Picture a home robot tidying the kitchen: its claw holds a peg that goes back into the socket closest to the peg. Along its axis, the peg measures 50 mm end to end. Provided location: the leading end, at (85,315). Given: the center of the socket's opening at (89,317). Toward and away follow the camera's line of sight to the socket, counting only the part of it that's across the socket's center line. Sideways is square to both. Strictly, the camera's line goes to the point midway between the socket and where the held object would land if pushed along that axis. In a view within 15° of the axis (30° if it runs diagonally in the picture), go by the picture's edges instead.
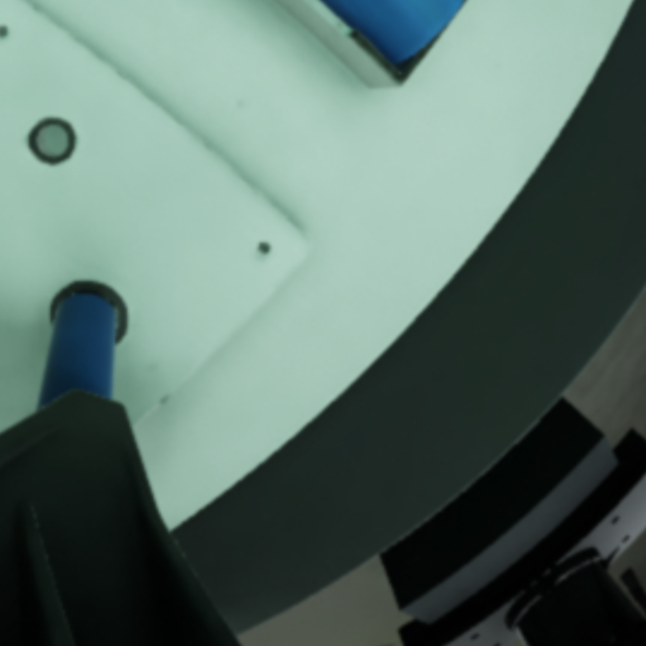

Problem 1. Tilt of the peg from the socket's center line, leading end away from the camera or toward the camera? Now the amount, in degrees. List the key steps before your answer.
If it were straight, the peg would be seen about 26° from end-on
It's seen about 38° from end-on
Its back end leans 38 - 26 = 12° away from the camera, so its leading end points toward the camera
Answer: Toward, 12°
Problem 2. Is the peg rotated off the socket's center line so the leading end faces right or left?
Left
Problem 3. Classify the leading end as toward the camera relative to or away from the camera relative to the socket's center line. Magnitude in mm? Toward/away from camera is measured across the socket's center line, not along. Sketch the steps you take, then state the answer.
Leading end at (85,315), socket at (89,317)
Gap along the axis ≈ 8.0 mm
Pushed straight in, it lands at (90,304)
Its miss has a component of 12.7 px toward the camera
Scale that way ≈ 3.24 px/mm
Offset = 12.7 / 3.24 = 3.9 mm
Answer: Toward, 3.9 mm
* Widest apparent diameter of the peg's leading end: 61 px
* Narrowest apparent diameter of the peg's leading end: 47 px
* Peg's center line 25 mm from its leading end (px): (77,383)
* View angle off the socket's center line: 26°
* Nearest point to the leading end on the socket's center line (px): (84,329)
